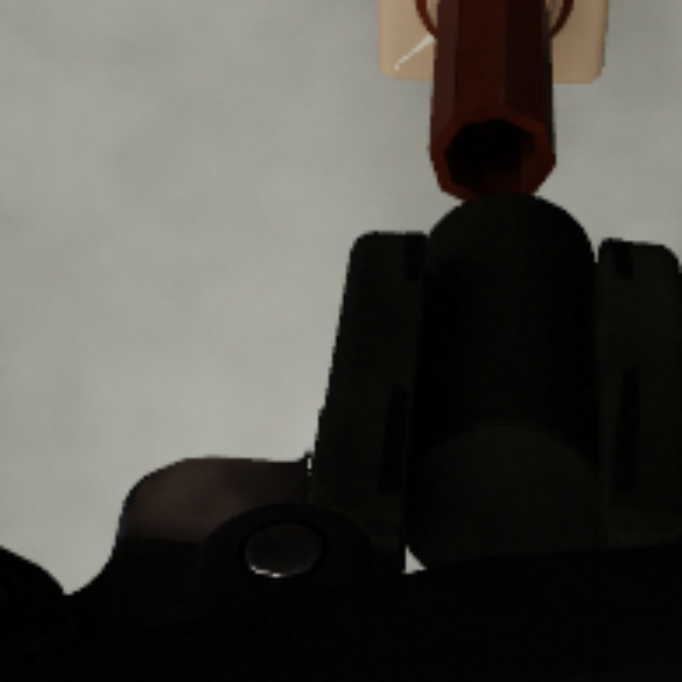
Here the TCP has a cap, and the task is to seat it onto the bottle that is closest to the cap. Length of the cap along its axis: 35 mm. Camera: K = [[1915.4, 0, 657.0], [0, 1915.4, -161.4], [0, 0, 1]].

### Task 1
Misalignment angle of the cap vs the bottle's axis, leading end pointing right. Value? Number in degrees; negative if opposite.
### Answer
0

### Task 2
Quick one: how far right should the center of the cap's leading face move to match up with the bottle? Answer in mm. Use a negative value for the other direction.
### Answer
-2

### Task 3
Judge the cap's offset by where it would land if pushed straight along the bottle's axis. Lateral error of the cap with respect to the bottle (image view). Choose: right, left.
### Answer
Right
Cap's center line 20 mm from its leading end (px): (505, 397)
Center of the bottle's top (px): (492, 158)
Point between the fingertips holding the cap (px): (506, 345)

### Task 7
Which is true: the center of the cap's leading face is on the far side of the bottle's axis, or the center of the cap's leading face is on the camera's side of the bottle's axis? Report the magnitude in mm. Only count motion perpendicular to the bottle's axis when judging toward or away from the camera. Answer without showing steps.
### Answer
5 mm to the far side
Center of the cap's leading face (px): (507, 268)
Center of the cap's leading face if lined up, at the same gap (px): (491, 228)

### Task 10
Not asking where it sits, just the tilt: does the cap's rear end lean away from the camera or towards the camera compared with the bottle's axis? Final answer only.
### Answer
Towards

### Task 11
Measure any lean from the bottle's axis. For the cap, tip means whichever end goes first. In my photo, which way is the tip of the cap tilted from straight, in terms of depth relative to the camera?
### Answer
Away from the camera
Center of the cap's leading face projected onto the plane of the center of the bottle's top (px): (507, 196)
